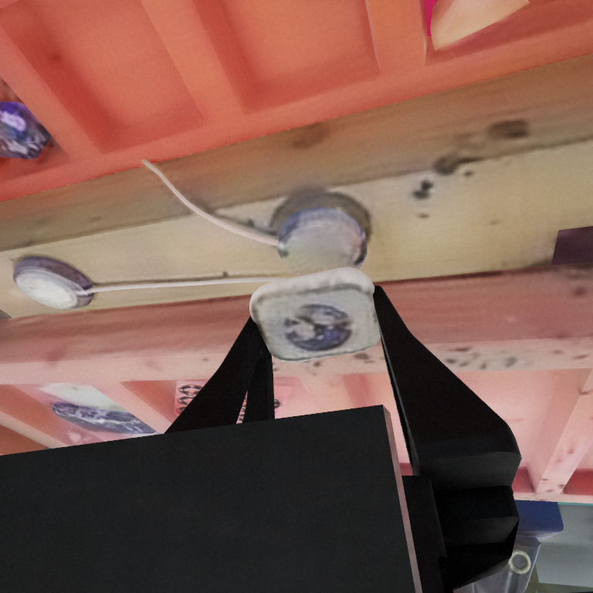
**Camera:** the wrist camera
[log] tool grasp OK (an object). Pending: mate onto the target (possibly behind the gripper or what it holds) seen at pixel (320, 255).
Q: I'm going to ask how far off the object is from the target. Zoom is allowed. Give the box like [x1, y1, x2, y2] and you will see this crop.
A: [200, 200, 400, 400]
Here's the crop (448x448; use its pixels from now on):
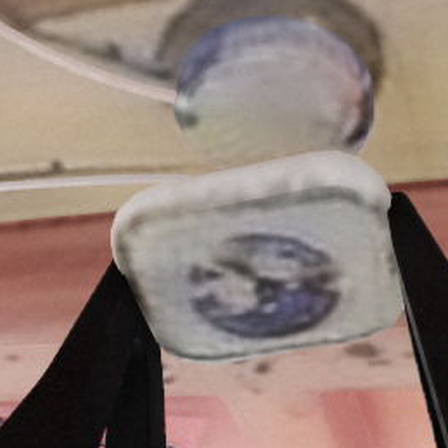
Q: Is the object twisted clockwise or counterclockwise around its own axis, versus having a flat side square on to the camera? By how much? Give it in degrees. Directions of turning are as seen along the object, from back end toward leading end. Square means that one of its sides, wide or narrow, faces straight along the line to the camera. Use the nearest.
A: 13° counterclockwise
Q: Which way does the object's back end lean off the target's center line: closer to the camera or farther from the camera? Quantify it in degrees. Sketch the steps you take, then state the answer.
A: If it were straight, the object would be seen about 54° from end-on
It's seen about 44° from end-on
Its back end leans 54 - 44 = 10° closer to the camera, so its leading end points farther from the camera
Answer: 10° closer
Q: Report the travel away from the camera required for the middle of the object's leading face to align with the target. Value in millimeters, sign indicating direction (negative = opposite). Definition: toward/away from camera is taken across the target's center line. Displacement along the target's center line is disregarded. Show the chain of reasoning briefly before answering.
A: Leading end at [262, 241], target at [270, 124]
Gap along the axis ≈ 18.9 mm
Pushed straight on, it lands at [270, 158]
Its miss has a component of 33.4 px farther from the camera
Scale that way ≈ 3.72 px/mm
Offset = 33.4 / 3.72 = 9.0 mm
Answer: -9.0
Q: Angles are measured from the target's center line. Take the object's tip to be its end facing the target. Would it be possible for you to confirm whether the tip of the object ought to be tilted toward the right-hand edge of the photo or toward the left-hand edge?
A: It ought to be tilted toward the right-hand edge.
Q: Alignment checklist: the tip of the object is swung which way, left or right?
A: left
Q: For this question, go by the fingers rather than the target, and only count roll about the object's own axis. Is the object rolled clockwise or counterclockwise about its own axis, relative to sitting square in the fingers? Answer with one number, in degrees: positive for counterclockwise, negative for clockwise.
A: 2
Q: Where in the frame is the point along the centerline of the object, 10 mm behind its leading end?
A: [263, 284]
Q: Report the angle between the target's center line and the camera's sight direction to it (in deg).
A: 47
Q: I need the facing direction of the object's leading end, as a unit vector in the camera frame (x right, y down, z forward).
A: [0.02, -0.68, 0.74]
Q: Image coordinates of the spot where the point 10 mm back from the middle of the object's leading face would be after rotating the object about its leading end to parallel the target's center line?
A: [257, 290]
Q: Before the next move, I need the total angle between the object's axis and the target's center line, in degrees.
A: 12
